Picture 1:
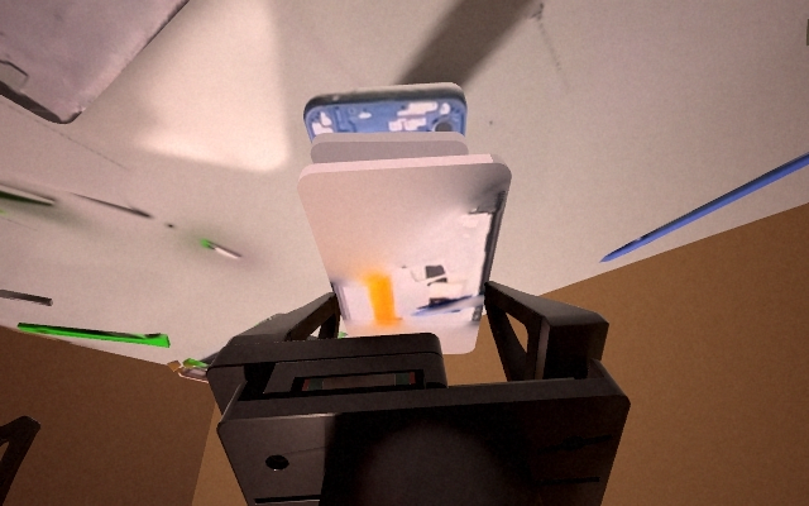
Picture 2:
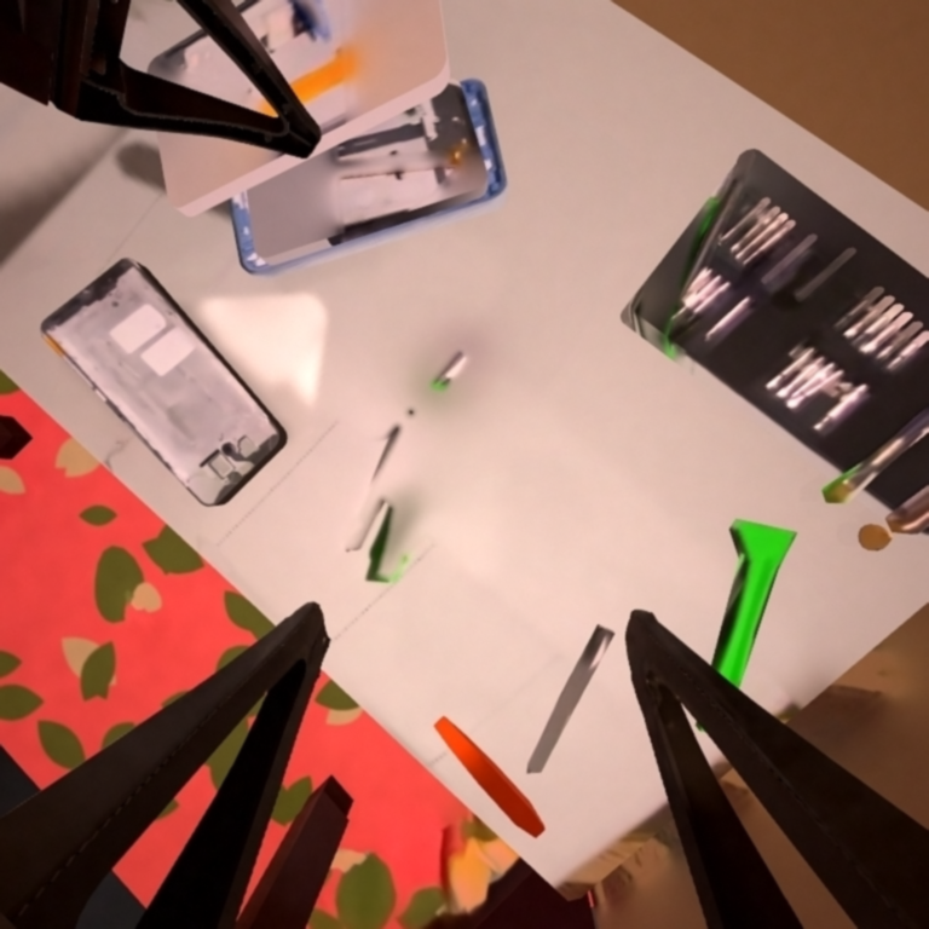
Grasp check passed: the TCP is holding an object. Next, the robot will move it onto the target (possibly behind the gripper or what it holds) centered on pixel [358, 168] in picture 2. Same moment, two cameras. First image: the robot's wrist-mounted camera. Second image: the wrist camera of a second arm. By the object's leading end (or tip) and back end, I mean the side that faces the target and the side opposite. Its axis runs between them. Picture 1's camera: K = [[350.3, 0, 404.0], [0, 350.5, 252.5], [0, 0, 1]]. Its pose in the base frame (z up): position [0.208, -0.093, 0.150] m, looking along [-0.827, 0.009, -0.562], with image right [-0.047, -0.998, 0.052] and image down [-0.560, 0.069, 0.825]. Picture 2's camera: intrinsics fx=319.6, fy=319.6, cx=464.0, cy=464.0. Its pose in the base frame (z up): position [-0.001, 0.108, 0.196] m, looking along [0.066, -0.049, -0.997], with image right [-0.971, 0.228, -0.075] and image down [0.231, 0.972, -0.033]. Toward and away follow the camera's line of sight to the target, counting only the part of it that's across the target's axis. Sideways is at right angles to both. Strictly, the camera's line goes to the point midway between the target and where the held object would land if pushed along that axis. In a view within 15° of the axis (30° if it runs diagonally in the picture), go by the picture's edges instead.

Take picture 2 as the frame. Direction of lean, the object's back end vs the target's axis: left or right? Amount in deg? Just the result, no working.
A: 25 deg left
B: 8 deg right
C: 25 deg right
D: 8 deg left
D

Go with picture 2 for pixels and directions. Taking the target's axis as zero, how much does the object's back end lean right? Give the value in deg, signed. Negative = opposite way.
-8

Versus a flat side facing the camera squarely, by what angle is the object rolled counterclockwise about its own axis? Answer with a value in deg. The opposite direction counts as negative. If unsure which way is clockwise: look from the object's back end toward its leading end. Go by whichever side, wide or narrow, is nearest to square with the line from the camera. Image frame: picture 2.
-18

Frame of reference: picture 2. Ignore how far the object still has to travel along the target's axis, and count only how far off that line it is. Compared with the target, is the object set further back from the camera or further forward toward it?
Further back

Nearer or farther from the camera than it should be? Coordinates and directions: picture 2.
farther

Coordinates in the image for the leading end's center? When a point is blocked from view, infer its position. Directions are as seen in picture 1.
x=410, y=282

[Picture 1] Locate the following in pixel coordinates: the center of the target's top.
x=398, y=234

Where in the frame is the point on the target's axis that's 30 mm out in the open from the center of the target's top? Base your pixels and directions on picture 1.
x=400, y=275

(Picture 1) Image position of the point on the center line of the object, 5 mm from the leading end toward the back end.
x=410, y=290

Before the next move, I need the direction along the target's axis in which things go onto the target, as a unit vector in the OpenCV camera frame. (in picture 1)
[-0.05, -0.83, 0.56]

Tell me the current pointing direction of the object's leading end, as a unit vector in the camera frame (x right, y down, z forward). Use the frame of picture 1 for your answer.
[-0.05, -0.74, 0.67]

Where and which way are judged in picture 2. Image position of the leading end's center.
x=294, y=80

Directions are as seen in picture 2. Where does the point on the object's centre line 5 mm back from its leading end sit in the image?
x=286, y=67

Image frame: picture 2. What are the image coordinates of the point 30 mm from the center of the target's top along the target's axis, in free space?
x=333, y=111

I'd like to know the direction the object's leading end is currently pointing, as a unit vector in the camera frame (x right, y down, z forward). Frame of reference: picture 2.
[0.21, 0.01, 0.98]

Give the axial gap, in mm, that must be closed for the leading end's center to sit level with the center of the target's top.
41.7 mm

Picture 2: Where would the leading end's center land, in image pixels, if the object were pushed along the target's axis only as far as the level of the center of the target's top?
x=336, y=165

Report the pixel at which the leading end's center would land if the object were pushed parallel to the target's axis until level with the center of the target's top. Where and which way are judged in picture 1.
x=405, y=221
